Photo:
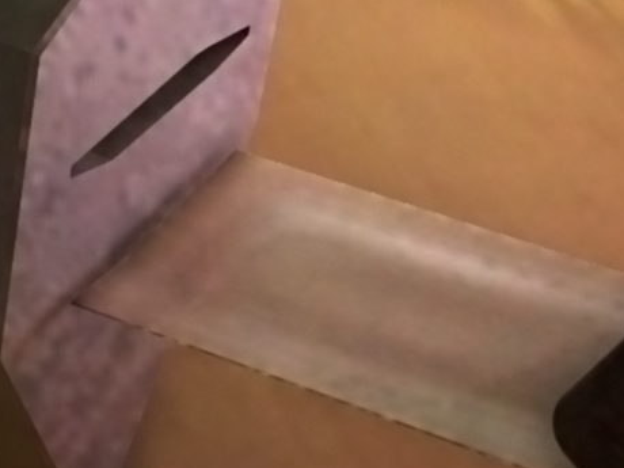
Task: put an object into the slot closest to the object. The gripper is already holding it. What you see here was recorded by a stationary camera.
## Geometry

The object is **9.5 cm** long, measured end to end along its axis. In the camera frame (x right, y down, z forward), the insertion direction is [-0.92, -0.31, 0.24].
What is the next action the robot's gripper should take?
Swing the object's rear end 3° down in the image and 4° away from the camera, pivoting on its leading end. Move the object 13.1 mm up in the image and 9.8 mm toward the camera. Then slide it straight in.
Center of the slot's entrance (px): (169, 94)
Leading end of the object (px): (160, 221)
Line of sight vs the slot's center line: 69°
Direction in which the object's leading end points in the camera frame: [-0.92, -0.24, 0.30]
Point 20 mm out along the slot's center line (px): (337, 158)
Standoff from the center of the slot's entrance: 1.2 mm
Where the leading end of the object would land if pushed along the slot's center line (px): (151, 218)
